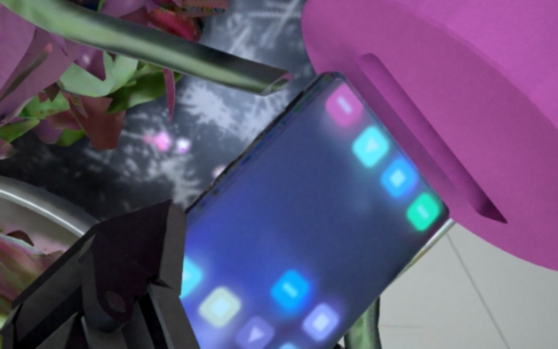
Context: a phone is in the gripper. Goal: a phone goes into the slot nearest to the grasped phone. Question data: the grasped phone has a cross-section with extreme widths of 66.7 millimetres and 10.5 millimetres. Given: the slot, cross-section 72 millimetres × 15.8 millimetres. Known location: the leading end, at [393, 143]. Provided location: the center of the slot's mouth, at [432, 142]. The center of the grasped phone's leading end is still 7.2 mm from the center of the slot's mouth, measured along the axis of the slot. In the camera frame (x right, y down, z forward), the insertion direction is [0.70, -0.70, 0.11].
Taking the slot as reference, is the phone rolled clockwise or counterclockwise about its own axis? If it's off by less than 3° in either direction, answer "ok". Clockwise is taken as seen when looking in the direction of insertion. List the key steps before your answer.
Across its leading end, its midline runs from [333, 67] to [444, 208]
Matched to the slot, that would run from [329, 68] to [450, 210]
So it's rolled about 5° clockwise
Answer: Clockwise
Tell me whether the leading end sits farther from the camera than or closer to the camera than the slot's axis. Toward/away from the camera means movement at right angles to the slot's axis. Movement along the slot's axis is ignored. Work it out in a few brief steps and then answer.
Leading end at [393, 143], slot at [432, 142]
Gap along the axis ≈ 7.2 mm
Pushed straight in, it lands at [408, 127]
Its miss has a component of 5.2 px farther from the camera
Scale that way ≈ 1.08 px/mm
Offset = 5.2 / 1.08 = 4.8 mm
Answer: Farther
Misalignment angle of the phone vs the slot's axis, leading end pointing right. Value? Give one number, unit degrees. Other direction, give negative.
-1
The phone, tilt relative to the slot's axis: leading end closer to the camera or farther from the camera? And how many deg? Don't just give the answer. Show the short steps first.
If it were straight, the phone would be seen about 73° from end-on
It's seen about 72° from end-on
Its tail end leans 73 - 72 = 1° closer to the camera, so its leading end points farther from the camera
Answer: Farther, 1°
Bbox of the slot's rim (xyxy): [351, 52, 510, 225]
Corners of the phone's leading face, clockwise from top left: [326, 67], [341, 67], [454, 212], [435, 205]
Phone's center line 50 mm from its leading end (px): [287, 256]
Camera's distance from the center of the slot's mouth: 16.8 cm
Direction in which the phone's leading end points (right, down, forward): [0.69, -0.71, 0.13]
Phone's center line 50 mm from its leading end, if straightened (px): [285, 254]
